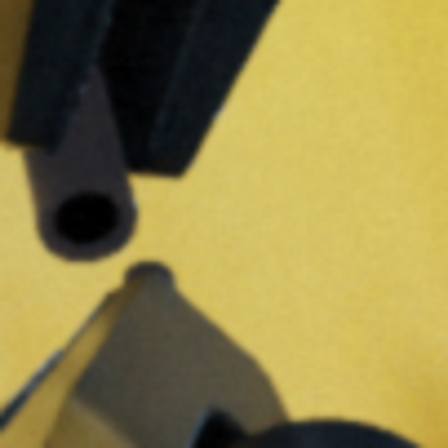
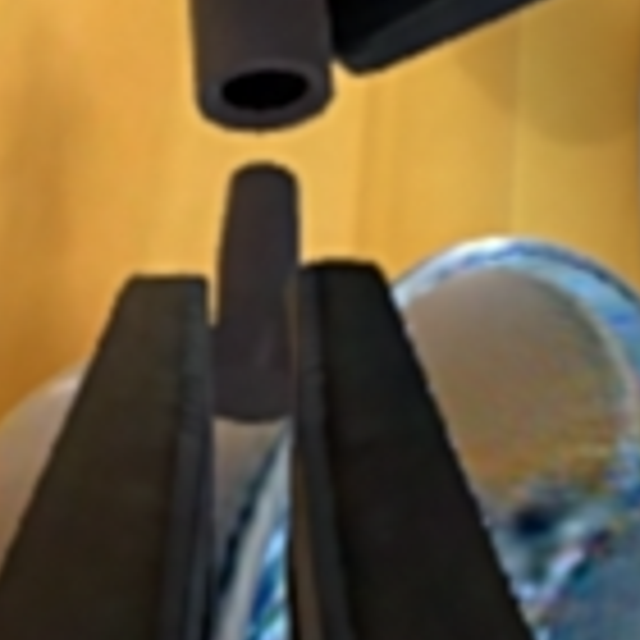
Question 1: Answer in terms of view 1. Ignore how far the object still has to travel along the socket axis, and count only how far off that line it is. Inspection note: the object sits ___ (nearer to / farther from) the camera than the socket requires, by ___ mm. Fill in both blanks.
Farther from, 6.1 mm
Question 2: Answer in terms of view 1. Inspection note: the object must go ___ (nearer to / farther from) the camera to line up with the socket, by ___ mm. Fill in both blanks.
Nearer to, 6.1 mm
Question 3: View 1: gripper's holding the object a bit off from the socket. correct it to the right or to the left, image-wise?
to the left
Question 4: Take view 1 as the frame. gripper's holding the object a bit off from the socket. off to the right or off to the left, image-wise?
to the right
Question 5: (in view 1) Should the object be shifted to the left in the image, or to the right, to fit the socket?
It should be shifted to the left.
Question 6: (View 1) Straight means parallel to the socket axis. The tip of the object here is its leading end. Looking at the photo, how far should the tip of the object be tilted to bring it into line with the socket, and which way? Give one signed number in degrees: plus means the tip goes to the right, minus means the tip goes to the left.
-10°
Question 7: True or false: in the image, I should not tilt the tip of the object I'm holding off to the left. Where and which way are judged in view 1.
False
